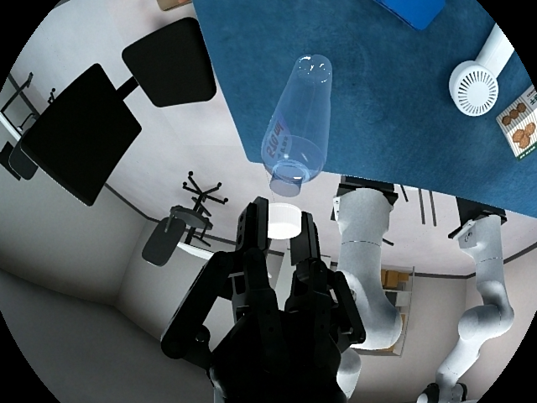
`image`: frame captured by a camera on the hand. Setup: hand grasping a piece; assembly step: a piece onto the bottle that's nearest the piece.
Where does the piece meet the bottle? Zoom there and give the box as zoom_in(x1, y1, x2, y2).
zoom_in(220, 130, 330, 240)
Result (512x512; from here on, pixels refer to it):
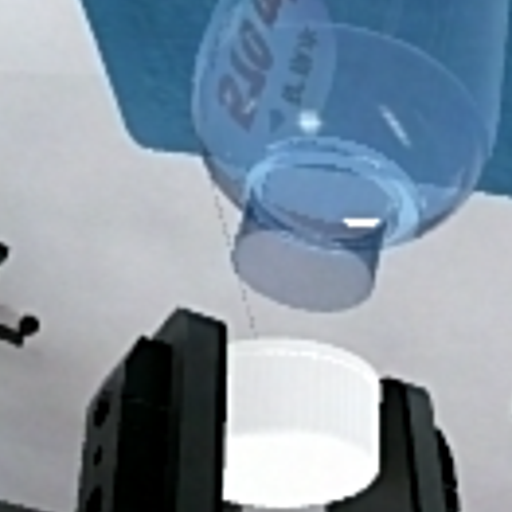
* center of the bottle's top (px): (329, 210)
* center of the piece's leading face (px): (279, 387)
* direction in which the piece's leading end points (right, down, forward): [0.05, -0.87, 0.50]
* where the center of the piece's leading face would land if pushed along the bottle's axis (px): (326, 210)
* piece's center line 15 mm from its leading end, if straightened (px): (255, 473)
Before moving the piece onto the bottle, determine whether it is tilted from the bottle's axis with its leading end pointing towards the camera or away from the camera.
away
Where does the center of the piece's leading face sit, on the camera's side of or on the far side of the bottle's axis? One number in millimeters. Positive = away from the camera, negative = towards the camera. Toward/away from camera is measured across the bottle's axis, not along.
0.3
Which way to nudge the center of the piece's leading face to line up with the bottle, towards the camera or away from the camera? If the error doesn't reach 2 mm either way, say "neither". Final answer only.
neither
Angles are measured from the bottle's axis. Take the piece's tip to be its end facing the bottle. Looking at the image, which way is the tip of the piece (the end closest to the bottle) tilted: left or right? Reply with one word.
left
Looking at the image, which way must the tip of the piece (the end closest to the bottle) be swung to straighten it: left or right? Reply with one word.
right
